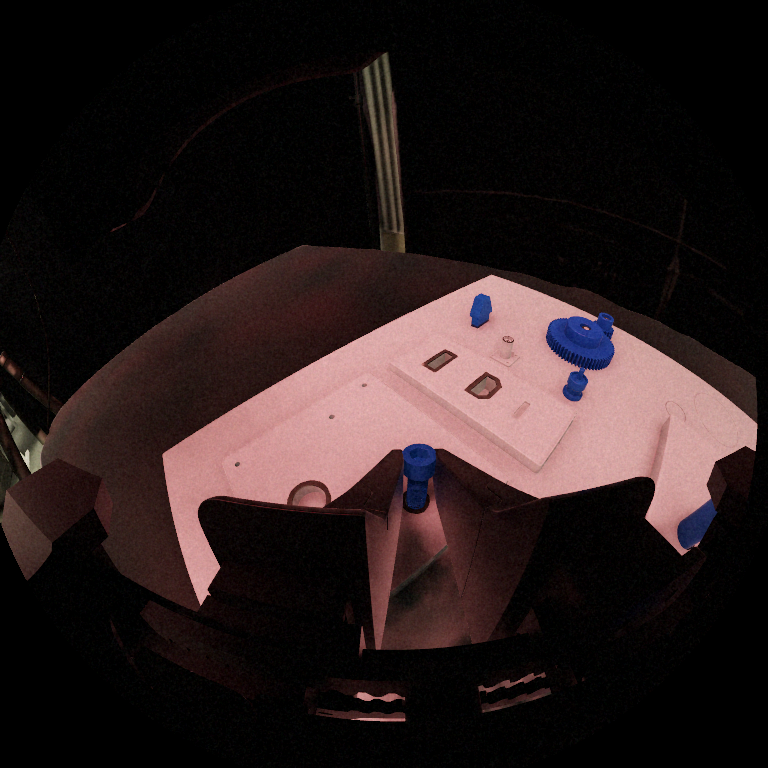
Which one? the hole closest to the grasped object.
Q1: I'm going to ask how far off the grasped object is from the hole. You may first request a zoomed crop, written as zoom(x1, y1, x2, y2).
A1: zoom(360, 420, 460, 520)
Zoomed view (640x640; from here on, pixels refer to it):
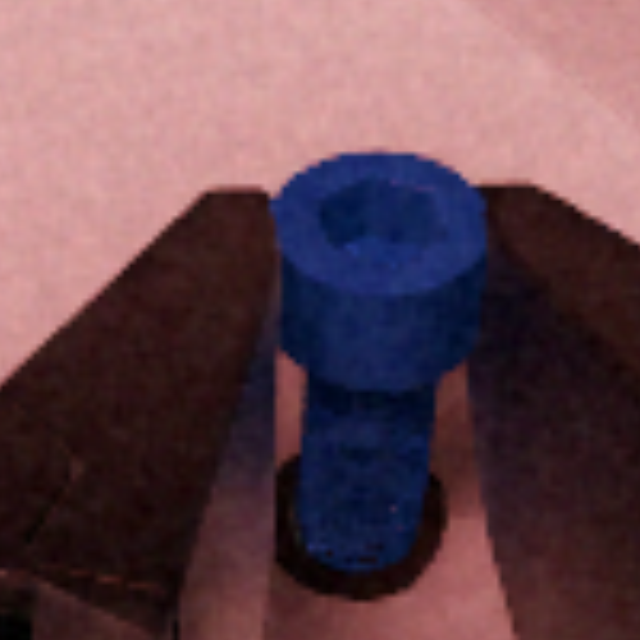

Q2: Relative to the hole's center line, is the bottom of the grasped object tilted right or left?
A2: left

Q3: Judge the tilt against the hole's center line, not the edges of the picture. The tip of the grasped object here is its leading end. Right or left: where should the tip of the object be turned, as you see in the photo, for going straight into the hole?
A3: right

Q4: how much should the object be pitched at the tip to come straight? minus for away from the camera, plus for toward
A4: -15.4°

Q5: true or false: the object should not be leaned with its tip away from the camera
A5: false

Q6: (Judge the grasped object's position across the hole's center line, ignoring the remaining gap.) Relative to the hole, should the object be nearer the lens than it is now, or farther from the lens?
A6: Farther

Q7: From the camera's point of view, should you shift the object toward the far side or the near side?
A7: The far side

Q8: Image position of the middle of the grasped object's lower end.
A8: [357, 524]

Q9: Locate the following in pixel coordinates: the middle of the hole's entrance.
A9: [354, 515]

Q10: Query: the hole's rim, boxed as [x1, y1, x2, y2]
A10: [291, 459, 418, 573]

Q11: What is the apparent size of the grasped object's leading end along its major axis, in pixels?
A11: 123

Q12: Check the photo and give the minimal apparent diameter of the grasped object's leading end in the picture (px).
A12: 93

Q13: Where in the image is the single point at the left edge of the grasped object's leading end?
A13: [295, 524]

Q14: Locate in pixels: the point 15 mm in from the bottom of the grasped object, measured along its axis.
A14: [370, 375]

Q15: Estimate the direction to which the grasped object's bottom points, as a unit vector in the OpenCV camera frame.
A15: [0.02, 0.89, 0.46]

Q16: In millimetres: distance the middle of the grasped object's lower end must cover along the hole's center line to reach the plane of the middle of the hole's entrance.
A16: 2 mm

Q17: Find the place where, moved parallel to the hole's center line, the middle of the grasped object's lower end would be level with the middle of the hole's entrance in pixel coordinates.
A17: [357, 537]

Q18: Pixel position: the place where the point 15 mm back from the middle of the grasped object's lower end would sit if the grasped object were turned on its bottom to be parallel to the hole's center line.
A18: [355, 429]

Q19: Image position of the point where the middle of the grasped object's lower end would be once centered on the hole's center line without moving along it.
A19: [354, 503]

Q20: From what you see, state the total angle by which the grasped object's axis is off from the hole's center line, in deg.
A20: 15.8
